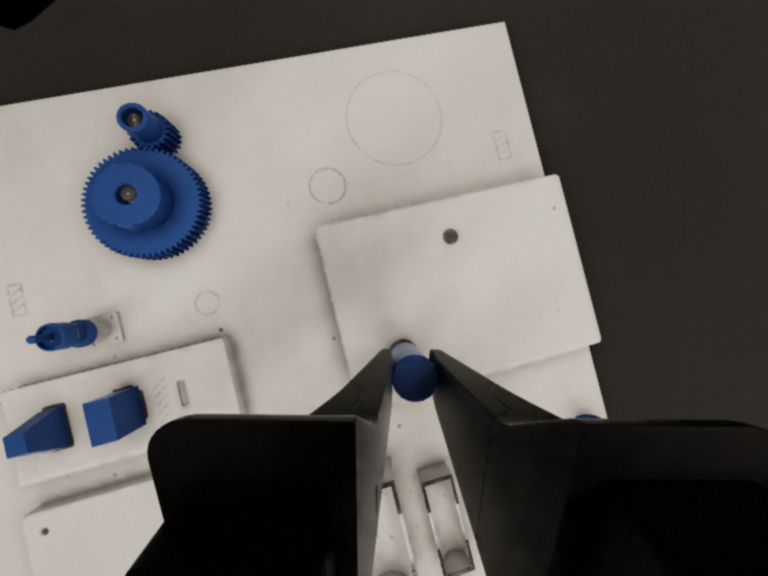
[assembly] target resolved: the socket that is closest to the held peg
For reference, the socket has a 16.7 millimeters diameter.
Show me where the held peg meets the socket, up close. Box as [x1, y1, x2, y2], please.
[340, 310, 450, 420]
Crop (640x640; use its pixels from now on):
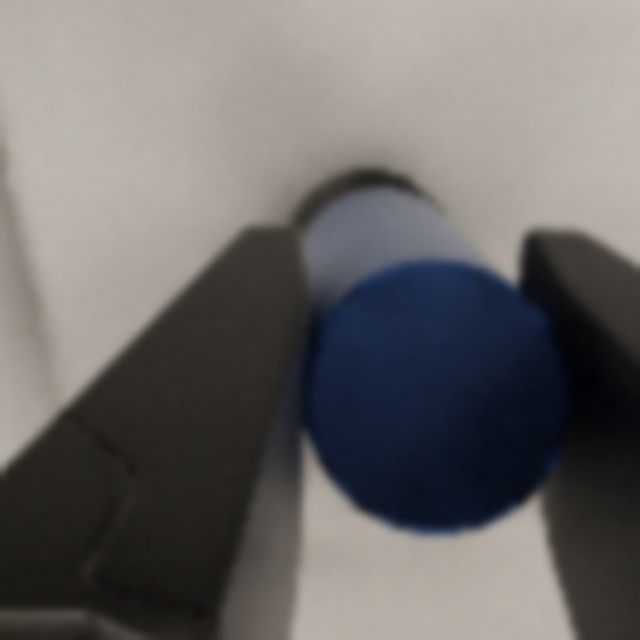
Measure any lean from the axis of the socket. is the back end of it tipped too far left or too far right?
left
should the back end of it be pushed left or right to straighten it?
right
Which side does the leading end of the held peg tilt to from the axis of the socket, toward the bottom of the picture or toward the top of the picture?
Down
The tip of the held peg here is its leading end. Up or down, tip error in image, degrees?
Down 5°
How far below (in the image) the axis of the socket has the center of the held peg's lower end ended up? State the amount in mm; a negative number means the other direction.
0.1
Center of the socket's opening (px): [368, 256]
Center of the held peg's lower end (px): [380, 275]
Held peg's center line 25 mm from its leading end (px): [402, 321]
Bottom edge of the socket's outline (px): [368, 343]
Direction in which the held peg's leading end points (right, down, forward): [0.02, 0.12, 0.99]
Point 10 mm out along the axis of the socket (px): [384, 280]
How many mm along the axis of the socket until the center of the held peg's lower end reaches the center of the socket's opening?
Unclear from nearly end-on: probably 0 to 11 mm. A look from the side would settle it.
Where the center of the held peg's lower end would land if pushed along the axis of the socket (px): [368, 257]
